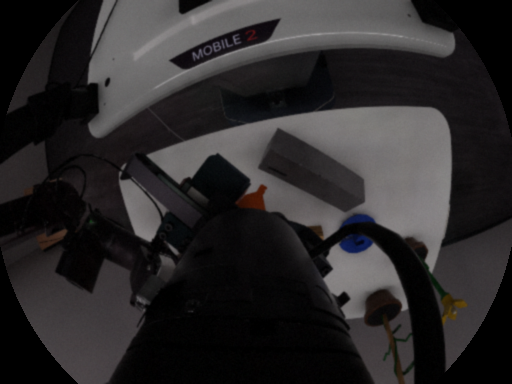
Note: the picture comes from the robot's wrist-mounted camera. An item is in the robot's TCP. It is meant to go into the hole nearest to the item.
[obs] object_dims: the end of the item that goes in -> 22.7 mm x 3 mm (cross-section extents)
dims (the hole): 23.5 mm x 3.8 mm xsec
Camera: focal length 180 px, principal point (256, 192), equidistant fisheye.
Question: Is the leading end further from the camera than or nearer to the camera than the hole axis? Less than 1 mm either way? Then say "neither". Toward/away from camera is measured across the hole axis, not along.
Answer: further
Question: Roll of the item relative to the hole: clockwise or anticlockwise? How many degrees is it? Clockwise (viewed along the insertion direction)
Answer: anticlockwise, 5°
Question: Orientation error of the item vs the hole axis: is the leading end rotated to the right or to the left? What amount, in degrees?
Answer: right, 10°
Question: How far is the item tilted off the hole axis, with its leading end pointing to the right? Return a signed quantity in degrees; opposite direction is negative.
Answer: 10
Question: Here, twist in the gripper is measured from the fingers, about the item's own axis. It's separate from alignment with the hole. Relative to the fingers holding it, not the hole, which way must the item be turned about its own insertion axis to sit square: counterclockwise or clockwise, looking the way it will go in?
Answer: Clockwise
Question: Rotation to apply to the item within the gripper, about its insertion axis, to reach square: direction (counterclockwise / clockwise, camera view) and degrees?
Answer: clockwise, 12°
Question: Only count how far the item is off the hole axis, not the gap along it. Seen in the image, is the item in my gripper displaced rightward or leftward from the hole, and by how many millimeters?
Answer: Leftward, 9.0 mm
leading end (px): (264, 186)
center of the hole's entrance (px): (277, 171)
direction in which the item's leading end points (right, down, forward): [0.45, -0.71, 0.54]
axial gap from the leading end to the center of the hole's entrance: 22.9 mm
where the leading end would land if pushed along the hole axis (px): (269, 170)
